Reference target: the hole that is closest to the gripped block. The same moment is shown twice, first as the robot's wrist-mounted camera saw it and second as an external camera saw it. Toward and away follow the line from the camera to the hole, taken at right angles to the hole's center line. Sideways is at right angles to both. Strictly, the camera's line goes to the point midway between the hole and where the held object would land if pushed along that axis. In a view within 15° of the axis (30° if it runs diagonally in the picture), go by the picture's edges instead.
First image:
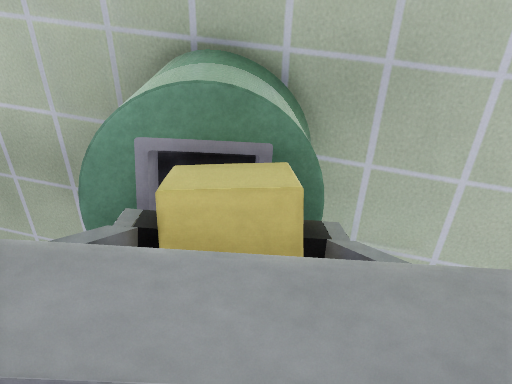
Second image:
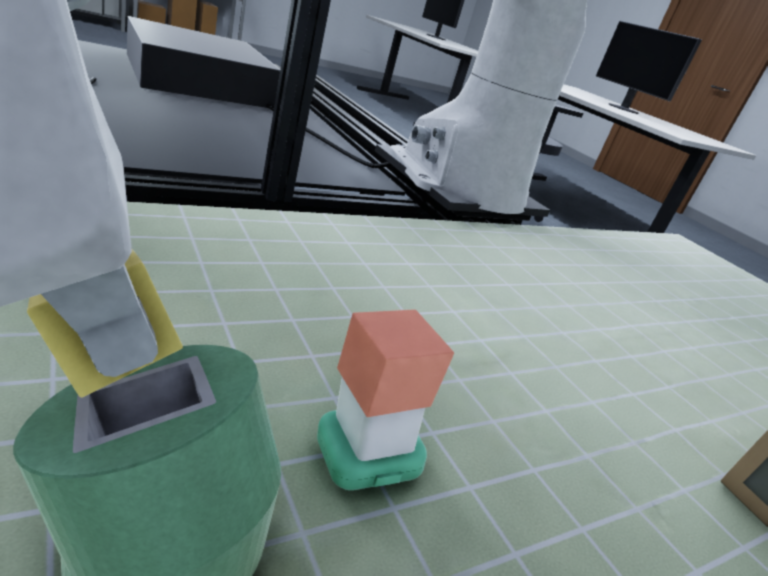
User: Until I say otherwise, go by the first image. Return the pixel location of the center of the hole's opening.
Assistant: (202, 204)
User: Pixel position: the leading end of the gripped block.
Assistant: (232, 219)
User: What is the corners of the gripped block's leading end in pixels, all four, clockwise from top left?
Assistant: (172, 164), (288, 161), (288, 271), (179, 275)
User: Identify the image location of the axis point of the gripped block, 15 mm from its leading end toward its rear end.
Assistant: (233, 235)
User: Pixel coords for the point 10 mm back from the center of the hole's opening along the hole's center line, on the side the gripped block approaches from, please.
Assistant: (200, 217)
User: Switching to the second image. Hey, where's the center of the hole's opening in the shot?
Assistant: (143, 397)
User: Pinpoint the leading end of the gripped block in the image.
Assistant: (128, 356)
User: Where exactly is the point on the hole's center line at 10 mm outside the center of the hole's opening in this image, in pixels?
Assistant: (135, 373)
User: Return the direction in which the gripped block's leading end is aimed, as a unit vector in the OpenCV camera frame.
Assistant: [0.27, 0.88, 0.40]
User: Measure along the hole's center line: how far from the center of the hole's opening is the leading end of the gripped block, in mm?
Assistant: 12.8 mm
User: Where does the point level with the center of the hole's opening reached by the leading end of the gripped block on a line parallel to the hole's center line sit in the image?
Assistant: (139, 386)
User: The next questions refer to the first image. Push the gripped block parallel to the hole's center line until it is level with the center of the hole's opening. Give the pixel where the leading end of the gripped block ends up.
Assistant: (232, 203)
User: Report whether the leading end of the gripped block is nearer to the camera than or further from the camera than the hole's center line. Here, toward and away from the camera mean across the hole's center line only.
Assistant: nearer
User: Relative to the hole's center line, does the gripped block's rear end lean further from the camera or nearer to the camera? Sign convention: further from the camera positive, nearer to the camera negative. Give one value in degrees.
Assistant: -9
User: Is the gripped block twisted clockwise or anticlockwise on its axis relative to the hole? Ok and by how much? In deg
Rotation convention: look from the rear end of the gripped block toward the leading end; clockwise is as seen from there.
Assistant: 4° anticlockwise
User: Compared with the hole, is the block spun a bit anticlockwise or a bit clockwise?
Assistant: anticlockwise
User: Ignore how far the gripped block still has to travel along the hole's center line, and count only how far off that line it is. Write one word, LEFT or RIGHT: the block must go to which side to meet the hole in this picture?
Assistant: LEFT
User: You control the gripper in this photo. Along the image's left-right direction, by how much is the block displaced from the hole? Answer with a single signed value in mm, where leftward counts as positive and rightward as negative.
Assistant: -9.7 mm
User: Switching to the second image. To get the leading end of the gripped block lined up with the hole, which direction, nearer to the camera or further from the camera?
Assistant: nearer
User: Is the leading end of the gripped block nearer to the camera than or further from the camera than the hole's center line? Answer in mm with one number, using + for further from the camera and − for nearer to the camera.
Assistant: 9.8
